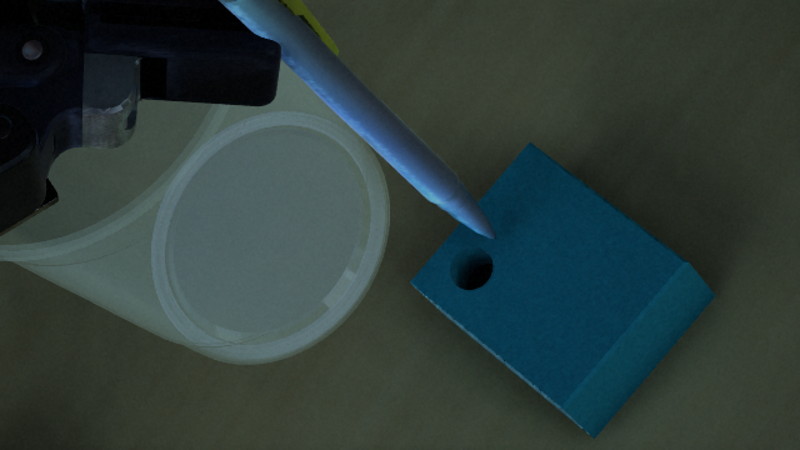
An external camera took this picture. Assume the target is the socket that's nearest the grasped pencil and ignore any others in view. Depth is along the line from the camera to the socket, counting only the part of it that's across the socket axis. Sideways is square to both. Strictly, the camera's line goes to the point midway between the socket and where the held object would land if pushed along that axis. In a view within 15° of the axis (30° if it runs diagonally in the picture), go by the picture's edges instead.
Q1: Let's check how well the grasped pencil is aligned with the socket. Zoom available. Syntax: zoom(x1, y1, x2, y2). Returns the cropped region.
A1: zoom(420, 140, 600, 320)
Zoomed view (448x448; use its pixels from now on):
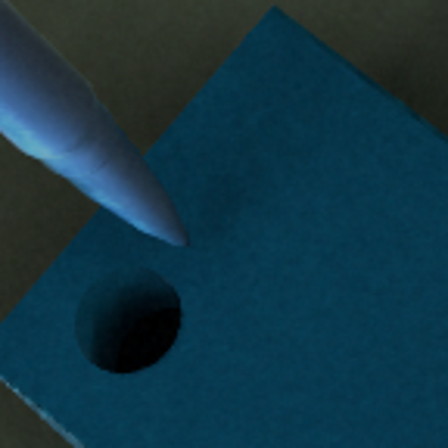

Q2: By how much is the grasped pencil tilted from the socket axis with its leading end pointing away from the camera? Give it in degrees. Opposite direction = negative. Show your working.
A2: If it were straight, the grasped pencil would be seen about 30° from end-on
It's seen about 31° from end-on
Its tail end leans 31 - 30 = 1° away from the camera, so its leading end points toward the camera
Final answer: -1

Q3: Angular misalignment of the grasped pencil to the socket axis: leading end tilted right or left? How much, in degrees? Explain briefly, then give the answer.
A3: Leading end at (185, 243)
30 mm back along its center line: (59, 118)
If it were straight, that would be at (65, 118)
The difference has a component of 4.6 px left
At about 11.47 px/mm, that's 4.6 / 11.47 = 0.4 mm
Its tail end leans asin(0.4 / 30) = 1° that way, so its leading end points right
Final answer: right, 1 degree
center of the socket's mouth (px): (128, 319)
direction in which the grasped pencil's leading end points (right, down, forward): [0.40, 0.37, 0.84]
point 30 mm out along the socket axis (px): (5, 197)
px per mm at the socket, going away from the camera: 9.5
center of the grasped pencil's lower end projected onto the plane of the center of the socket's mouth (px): (191, 249)
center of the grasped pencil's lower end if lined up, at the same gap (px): (122, 314)
